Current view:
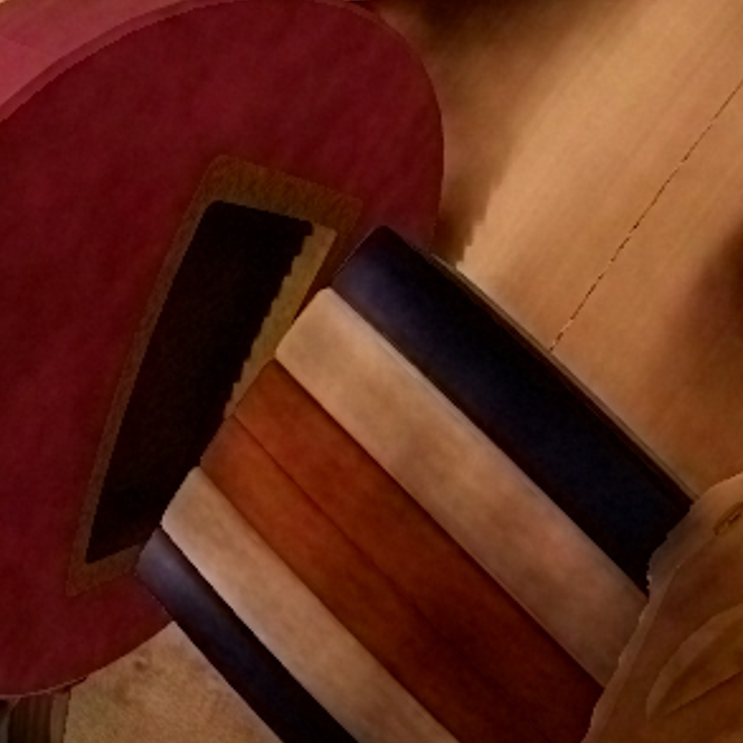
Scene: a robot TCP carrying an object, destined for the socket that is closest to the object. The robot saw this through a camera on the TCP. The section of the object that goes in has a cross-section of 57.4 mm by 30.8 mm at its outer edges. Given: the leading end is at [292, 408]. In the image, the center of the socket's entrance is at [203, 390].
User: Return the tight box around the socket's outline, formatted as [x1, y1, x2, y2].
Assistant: [82, 198, 339, 566]
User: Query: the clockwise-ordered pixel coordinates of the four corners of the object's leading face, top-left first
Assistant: [374, 216], [461, 271], [247, 535], [125, 570]
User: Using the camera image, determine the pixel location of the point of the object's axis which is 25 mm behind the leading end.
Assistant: [411, 534]
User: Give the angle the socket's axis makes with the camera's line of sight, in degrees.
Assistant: 57.0
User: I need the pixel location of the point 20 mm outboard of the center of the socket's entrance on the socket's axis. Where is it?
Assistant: [293, 458]
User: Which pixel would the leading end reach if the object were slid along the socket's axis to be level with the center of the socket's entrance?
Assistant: [209, 348]
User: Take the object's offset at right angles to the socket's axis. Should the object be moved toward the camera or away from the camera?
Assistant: away from the camera
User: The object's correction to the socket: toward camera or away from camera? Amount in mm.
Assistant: Away from camera, 5.6 mm.
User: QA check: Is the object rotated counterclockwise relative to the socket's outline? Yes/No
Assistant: No
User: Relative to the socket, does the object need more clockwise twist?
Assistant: No.
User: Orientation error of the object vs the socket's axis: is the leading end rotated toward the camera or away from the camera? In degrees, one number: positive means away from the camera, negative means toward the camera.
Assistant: -2.1
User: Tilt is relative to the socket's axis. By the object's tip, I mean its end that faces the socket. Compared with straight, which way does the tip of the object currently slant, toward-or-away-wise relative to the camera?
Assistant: Toward the camera
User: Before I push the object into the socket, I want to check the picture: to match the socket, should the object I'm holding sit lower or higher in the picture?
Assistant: lower
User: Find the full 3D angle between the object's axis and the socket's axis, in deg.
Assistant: 9.9
